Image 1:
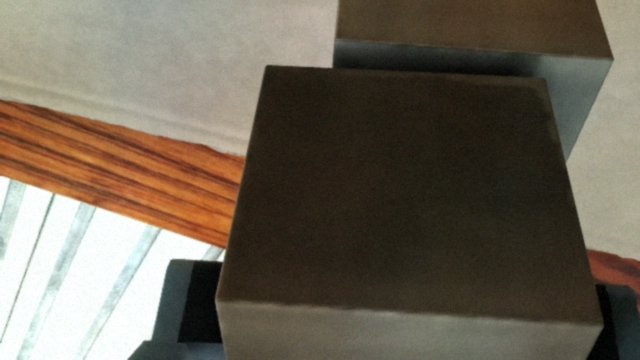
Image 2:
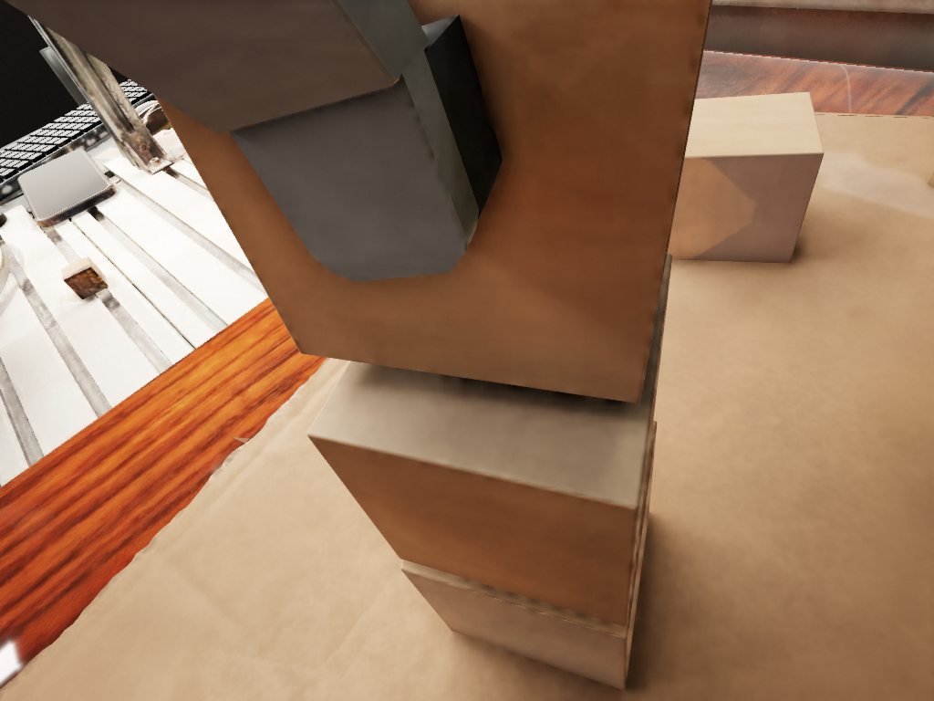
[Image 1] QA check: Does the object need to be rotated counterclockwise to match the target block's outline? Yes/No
No
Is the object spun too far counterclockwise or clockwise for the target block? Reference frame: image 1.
Counterclockwise
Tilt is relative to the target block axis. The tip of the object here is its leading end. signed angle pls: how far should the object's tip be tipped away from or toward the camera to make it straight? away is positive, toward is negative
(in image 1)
-4°
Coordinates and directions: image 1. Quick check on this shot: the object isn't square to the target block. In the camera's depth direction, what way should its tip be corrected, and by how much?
Toward the camera, 4°
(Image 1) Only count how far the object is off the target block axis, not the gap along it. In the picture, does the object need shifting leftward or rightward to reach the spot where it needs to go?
It needs shifting rightward.
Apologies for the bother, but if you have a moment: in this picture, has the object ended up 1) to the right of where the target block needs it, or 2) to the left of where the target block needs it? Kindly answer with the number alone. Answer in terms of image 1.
2
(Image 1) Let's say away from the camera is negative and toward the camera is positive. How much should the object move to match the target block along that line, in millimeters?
+2 mm
